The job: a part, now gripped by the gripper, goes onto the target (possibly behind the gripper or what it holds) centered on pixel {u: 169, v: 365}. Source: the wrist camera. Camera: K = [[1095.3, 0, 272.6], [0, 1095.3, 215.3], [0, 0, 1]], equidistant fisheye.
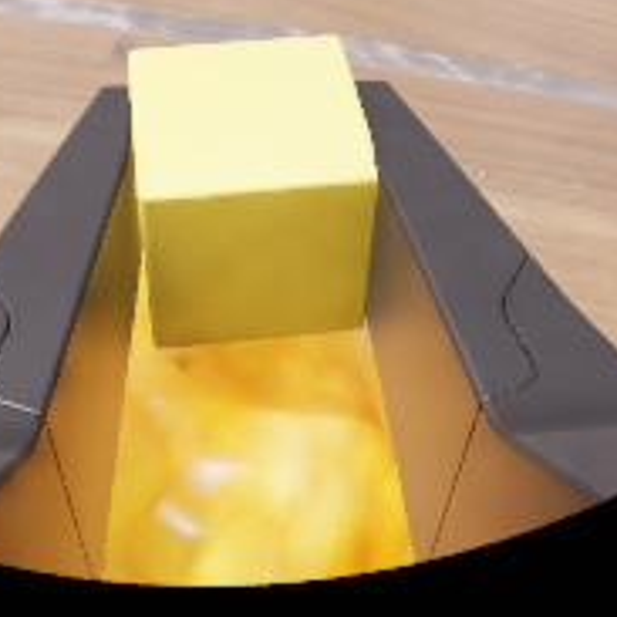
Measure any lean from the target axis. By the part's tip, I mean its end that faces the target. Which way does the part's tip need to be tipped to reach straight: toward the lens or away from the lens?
Toward the lens, by 6°.
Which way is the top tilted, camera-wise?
Toward the camera.
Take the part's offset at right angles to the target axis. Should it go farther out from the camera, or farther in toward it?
Farther in toward the camera, 8.6 mm.
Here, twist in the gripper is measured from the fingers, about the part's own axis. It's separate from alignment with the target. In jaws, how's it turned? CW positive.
-5°
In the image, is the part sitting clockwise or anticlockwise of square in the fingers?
anticlockwise
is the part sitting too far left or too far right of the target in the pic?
too far right
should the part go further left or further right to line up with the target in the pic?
further left
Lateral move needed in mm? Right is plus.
-8.1 mm
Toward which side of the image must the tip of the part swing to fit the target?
Left
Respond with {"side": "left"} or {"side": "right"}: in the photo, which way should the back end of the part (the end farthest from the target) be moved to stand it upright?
{"side": "right"}
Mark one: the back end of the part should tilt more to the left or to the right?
right
